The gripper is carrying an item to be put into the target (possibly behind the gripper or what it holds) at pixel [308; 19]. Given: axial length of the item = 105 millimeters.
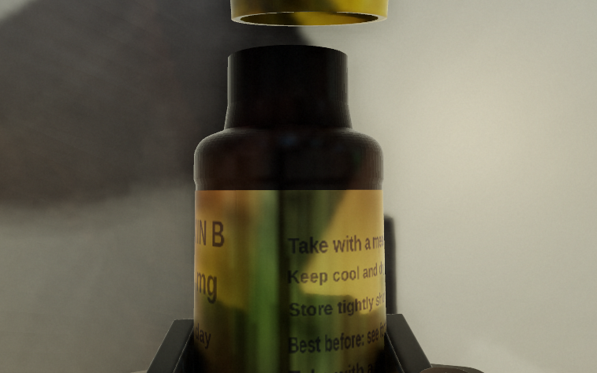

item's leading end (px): (287, 59)
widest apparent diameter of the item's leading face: 120 px
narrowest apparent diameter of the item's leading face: 27 px
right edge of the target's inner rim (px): (378, 19)
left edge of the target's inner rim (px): (239, 20)
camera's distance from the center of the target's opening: 15.7 cm

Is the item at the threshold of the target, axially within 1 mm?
no
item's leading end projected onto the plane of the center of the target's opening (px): (287, 20)

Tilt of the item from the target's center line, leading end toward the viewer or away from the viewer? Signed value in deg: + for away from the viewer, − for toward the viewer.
11

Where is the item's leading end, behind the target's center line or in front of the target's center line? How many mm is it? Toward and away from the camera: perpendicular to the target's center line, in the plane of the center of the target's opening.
Can't tell exactly from this view: probably between 1.0 mm in front and 11.0 mm behind. A closer look or another angle would help.
